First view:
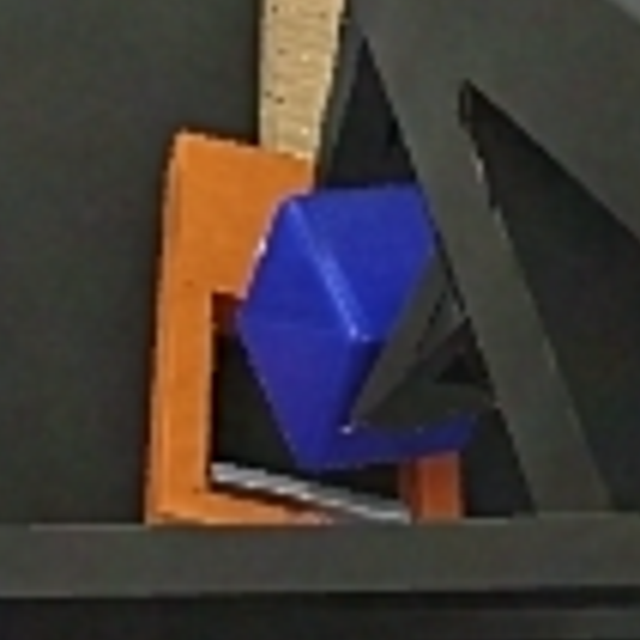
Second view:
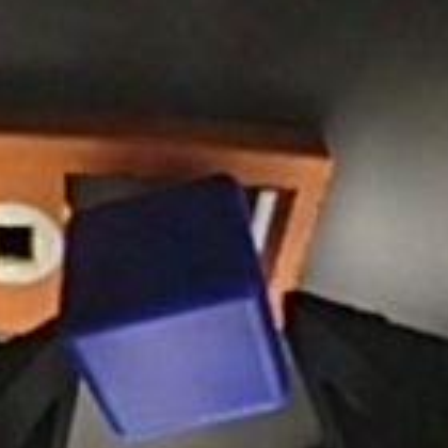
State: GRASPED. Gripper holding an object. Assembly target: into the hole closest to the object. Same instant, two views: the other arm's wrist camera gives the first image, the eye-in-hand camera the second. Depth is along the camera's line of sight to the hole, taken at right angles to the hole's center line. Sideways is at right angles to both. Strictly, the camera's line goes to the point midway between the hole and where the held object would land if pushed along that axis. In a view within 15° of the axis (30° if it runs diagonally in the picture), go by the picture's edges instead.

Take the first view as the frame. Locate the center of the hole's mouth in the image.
[313, 407]

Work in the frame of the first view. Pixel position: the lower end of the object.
[345, 390]

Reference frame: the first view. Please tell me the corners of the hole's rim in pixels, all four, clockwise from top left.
[213, 288], [411, 330], [422, 537], [205, 491]

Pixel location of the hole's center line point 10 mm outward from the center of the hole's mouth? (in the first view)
[325, 375]

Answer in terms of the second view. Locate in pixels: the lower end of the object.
[169, 248]

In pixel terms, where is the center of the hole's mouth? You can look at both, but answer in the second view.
[171, 253]

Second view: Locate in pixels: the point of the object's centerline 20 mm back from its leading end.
[174, 304]

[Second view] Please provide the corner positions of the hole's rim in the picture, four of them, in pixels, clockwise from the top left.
[64, 171], [297, 188], [259, 321], [59, 312]

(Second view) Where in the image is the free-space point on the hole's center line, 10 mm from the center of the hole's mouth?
[173, 279]

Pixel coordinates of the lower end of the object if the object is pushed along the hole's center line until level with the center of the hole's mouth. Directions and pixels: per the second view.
[167, 235]

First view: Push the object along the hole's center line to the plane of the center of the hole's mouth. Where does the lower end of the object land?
[338, 407]

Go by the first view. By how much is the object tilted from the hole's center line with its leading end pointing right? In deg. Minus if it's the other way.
-1

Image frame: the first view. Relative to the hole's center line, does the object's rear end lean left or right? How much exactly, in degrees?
1° right

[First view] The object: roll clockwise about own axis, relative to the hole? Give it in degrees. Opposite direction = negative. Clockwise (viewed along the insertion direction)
-22

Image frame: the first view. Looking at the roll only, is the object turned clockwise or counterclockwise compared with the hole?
Counterclockwise

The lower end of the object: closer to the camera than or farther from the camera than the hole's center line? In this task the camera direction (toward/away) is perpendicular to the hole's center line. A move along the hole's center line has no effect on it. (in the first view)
Farther

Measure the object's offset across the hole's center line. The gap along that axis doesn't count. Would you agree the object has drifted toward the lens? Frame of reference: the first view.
No

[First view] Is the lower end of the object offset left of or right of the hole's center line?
Right

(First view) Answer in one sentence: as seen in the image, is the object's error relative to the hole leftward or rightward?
Its error is rightward.

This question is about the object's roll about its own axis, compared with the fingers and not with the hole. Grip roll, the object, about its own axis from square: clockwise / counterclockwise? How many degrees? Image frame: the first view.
11° counterclockwise
